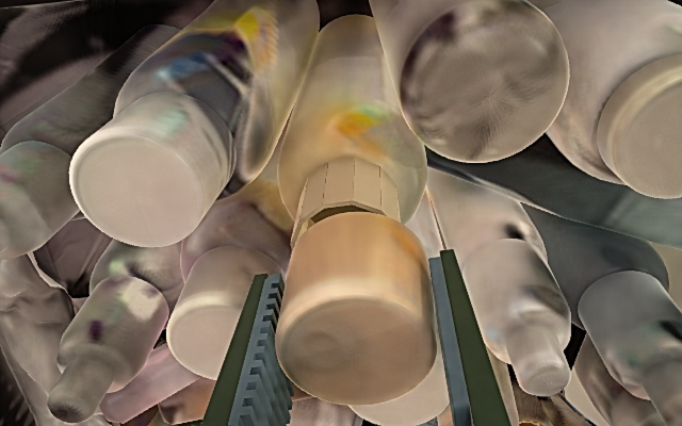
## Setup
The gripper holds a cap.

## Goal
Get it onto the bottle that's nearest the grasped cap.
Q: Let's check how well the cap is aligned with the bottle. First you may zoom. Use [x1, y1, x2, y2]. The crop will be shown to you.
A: [200, 170, 430, 400]
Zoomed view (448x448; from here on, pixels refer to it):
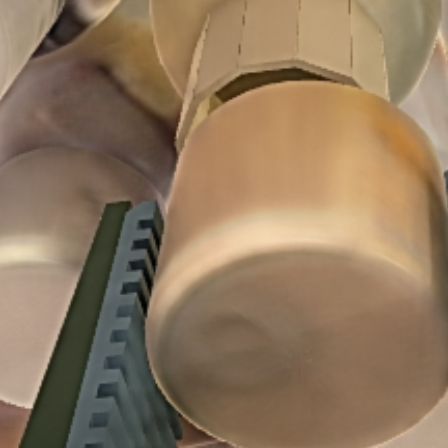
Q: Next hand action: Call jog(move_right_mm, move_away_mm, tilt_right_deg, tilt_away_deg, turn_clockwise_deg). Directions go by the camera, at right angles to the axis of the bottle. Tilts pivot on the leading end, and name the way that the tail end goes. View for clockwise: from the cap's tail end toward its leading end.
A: jog(-3.9, -0.1, 0, 0, 0)
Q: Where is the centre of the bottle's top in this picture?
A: (285, 154)
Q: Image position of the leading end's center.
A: (309, 193)
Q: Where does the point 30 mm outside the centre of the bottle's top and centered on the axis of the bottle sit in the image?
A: (277, 288)
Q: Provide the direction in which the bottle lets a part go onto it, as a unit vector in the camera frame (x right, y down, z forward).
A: [0.04, -0.52, 0.85]
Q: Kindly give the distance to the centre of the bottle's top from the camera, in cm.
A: 16.2 cm
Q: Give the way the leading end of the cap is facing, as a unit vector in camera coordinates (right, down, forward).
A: [0.04, -0.53, 0.85]
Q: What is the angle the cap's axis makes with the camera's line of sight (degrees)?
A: 38.0
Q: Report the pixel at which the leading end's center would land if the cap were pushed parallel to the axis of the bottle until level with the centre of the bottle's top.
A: (310, 156)
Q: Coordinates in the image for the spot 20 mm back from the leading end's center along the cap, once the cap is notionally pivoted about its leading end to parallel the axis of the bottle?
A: (307, 287)
